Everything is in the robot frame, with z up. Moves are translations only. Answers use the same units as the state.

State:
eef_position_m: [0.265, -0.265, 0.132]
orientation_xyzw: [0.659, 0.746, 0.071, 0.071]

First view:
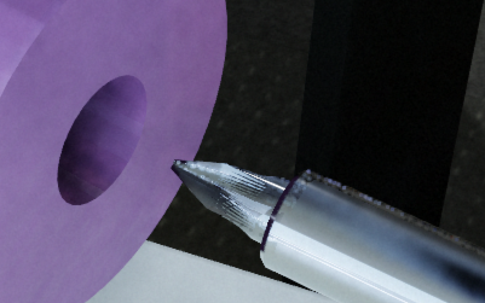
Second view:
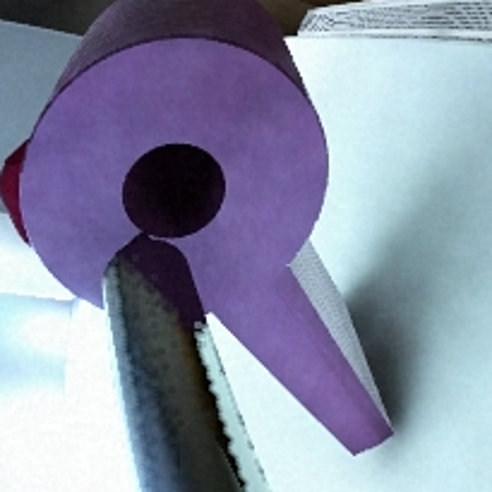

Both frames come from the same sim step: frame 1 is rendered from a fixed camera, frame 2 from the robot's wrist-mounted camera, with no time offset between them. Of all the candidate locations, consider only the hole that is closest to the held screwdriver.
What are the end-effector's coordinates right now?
[0.265, -0.265, 0.132]
